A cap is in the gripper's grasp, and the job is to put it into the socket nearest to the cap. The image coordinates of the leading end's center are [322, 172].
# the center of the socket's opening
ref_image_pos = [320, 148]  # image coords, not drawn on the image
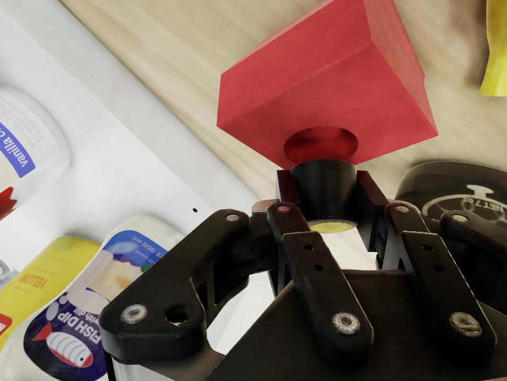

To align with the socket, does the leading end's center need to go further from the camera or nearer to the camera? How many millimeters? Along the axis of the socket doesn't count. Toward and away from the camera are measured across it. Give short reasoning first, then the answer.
Leading end at [322, 172], socket at [320, 148]
Gap along the axis ≈ 8.2 mm
Pushed straight in, it lands at [320, 158]
Its miss has a component of 9.7 px further from the camera
Scale that way ≈ 1.11 px/mm
Offset = 9.7 / 1.11 = 8.7 mm
=> 8.7 mm nearer
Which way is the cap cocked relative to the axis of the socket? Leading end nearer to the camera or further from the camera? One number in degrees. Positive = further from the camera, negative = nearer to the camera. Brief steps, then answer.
If it were straight, the cap would be seen about 61° from end-on
It's seen about 67° from end-on
Its rear end leans 67 - 61 = 6° further from the camera, so its leading end points nearer to the camera
=> -6
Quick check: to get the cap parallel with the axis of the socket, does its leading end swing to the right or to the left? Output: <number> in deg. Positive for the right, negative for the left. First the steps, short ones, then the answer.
Leading end at [322, 172]
20 mm back along its center line: [325, 213]
If it were straight, that would be at [325, 211]
The difference has a component of 0.5 px to the left
At about 2.24 px/mm, that's 0.5 / 2.24 = 0.2 mm
Its rear end leans asin(0.2 / 20) = 1° that way, so its leading end points to the right
=> -1
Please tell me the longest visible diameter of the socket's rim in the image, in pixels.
75
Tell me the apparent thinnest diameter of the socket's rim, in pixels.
41
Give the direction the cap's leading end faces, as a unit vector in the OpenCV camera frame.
[-0.01, -0.91, 0.40]
